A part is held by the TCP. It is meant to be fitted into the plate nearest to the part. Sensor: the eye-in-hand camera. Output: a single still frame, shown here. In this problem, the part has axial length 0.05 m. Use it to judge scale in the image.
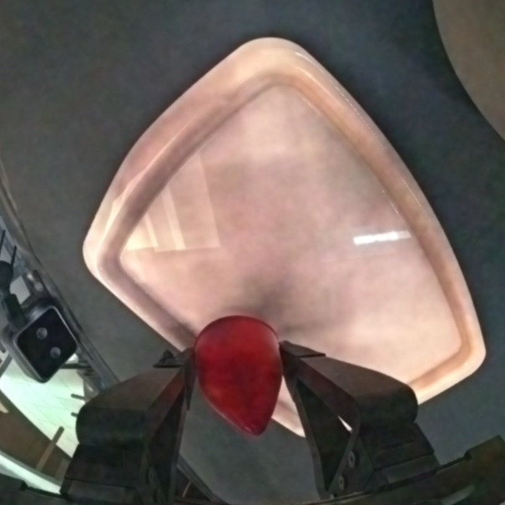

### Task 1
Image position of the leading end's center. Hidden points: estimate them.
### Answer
[237, 346]
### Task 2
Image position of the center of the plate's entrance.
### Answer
[308, 322]
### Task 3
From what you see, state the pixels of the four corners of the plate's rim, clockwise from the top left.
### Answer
[275, 41], [480, 362], [305, 439], [84, 265]
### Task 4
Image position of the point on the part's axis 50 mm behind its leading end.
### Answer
[247, 437]
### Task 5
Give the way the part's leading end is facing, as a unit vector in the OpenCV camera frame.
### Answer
[-0.02, -0.55, 0.83]
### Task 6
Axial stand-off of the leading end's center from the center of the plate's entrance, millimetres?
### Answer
11.8 mm
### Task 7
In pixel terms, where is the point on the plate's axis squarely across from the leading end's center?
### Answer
[308, 338]
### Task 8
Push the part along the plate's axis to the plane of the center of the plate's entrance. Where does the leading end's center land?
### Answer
[241, 330]
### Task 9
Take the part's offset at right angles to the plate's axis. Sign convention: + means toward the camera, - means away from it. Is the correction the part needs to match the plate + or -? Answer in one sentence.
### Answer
The correction is +.
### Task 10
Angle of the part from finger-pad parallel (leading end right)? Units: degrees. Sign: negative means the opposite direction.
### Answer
-1
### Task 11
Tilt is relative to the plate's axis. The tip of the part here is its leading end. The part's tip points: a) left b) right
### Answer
a
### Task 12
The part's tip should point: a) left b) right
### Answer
b
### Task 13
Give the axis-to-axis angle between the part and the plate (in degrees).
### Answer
14 degrees
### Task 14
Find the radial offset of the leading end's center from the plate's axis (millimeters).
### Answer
35.1 mm
